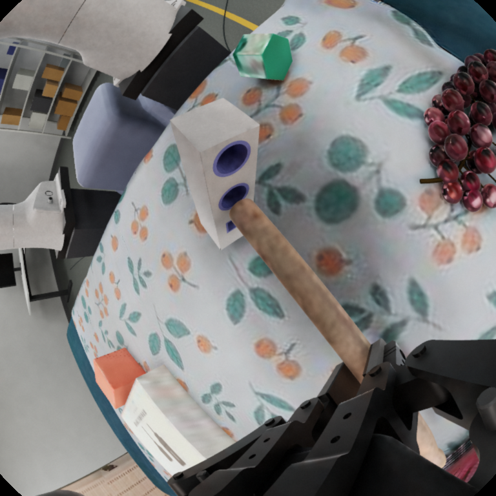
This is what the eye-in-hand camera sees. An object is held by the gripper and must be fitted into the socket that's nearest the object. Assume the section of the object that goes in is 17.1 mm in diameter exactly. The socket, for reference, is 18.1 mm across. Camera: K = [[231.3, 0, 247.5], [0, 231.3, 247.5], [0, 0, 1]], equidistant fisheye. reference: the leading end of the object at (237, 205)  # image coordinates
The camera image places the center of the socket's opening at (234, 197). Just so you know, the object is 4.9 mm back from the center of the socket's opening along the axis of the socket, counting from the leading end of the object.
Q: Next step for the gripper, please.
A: Move the object 0.16 cm right and 0.17 cm closer to the camera. Then slide it straight in.
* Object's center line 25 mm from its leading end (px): (263, 236)
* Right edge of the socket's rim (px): (245, 187)
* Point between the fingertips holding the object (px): (367, 370)
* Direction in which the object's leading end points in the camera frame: [-0.59, -0.75, 0.29]
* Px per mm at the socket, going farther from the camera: 0.8
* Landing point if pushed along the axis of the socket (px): (232, 199)
